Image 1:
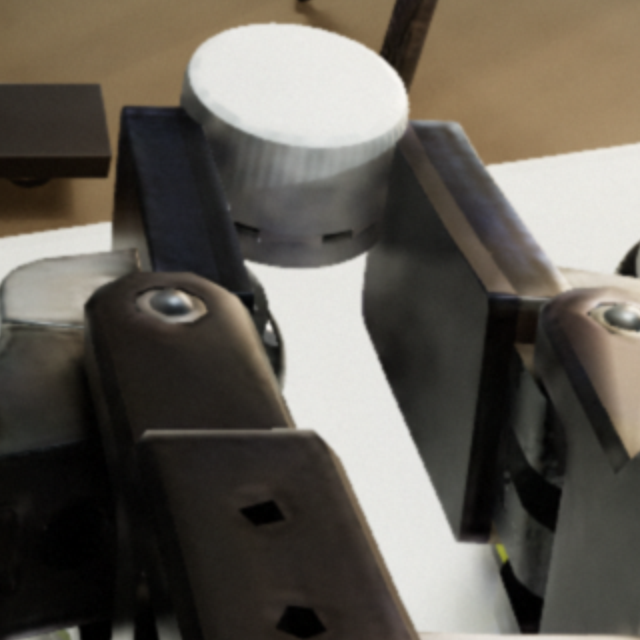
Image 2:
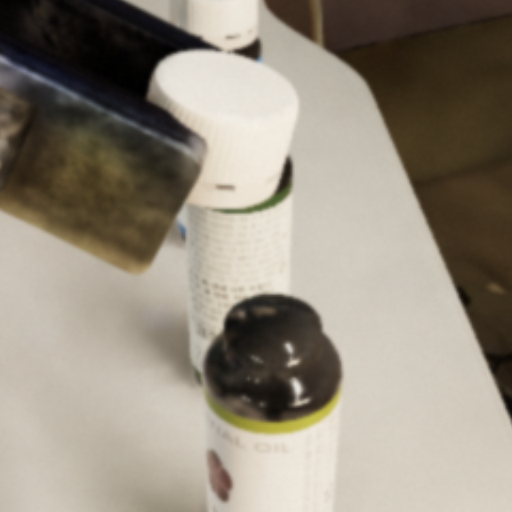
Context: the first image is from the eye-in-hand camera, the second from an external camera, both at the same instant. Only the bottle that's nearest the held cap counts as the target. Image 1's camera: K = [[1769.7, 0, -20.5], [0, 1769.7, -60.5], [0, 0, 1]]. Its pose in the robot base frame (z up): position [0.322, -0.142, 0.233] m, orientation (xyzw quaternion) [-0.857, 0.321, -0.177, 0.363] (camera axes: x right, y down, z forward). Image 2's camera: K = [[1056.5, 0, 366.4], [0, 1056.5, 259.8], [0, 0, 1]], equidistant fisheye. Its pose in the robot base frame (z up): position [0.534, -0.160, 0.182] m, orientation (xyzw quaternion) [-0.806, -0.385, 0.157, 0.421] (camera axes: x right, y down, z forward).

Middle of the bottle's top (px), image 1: (198, 300)
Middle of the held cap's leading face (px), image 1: (277, 197)
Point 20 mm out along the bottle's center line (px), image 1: (227, 187)
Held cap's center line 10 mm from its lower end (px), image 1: (291, 113)
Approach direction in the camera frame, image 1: [-0.07, 0.74, 0.67]
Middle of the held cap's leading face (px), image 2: (207, 166)
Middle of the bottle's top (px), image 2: (273, 324)
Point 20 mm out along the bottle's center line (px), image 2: (275, 223)
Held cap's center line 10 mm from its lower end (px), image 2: (221, 107)
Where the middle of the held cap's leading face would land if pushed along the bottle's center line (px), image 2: (210, 327)
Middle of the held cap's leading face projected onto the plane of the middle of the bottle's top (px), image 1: (225, 377)
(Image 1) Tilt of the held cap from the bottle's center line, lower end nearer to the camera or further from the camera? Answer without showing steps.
Nearer
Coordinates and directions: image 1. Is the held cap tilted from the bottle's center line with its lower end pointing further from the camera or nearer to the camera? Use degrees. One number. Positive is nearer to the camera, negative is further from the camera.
+11.4
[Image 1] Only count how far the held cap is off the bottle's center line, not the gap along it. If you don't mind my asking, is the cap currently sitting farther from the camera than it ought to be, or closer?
closer
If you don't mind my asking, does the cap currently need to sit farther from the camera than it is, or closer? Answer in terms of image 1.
farther
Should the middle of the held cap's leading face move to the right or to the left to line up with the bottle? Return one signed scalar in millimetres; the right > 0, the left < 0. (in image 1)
-5.0
